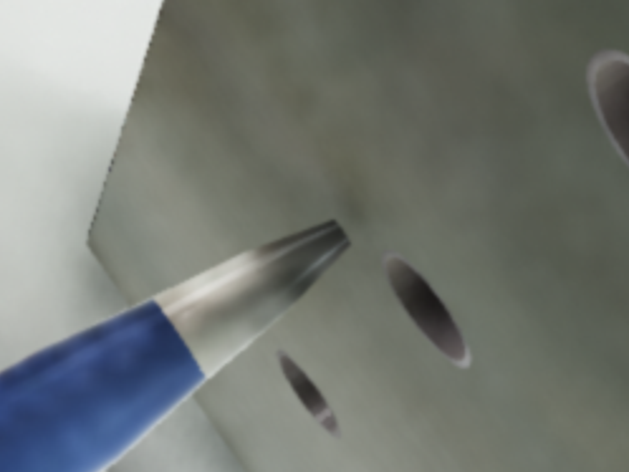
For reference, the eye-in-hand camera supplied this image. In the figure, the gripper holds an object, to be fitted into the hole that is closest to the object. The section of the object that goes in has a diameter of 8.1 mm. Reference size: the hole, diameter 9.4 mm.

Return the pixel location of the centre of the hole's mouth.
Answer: (425, 308)

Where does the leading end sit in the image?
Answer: (342, 232)

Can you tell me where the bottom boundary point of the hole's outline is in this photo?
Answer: (462, 360)

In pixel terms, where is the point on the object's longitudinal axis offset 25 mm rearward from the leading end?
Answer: (70, 409)

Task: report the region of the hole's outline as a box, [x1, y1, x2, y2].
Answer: [386, 256, 465, 360]

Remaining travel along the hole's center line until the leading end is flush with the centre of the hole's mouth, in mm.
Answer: 1.4 mm

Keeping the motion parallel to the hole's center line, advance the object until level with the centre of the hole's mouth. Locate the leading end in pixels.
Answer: (356, 222)

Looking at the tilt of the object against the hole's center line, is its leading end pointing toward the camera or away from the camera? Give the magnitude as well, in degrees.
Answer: toward, 7°

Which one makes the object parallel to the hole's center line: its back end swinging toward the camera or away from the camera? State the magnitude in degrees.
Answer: toward, 7°

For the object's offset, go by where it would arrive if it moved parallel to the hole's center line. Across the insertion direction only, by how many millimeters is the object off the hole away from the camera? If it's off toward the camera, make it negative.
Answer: +1.6 mm

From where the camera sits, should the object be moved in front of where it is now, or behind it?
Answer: in front

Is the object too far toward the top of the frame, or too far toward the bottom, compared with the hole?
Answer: Too far toward the top

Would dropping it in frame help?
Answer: Yes
